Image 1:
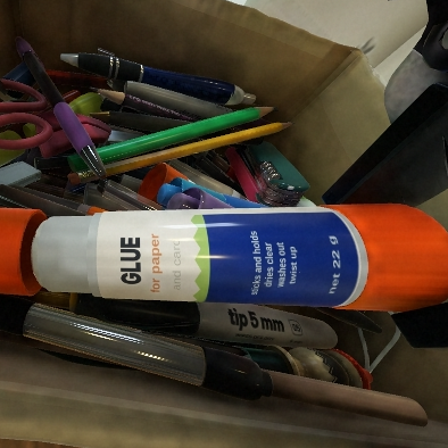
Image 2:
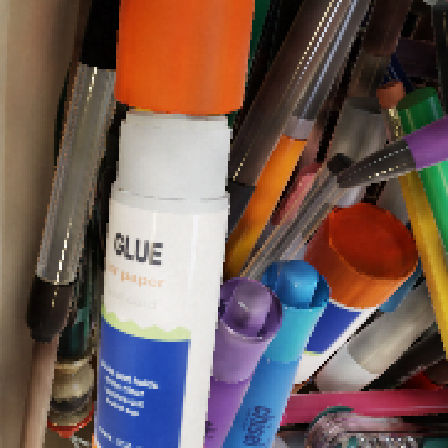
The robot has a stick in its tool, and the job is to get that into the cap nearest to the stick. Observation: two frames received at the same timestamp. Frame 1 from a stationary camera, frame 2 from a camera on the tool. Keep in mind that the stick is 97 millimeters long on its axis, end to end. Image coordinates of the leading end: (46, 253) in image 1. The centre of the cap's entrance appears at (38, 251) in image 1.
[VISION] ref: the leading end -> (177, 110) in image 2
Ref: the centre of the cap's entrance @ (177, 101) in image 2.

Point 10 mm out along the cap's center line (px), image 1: (68, 252)
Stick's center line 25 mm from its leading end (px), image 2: (168, 222)
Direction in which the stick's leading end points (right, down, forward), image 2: [0.06, -0.98, -0.17]
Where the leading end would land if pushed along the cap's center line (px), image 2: (178, 100)
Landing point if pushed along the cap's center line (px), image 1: (39, 253)
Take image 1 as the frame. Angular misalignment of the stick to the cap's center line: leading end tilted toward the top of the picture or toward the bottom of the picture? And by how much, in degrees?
3° down
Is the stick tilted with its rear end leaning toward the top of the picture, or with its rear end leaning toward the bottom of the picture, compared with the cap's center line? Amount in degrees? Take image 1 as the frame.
3° up
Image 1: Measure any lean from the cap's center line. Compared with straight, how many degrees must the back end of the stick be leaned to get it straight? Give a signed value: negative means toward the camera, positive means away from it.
+7°
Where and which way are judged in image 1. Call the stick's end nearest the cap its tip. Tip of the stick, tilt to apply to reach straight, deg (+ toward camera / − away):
7°
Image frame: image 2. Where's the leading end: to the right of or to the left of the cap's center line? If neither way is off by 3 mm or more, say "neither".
neither
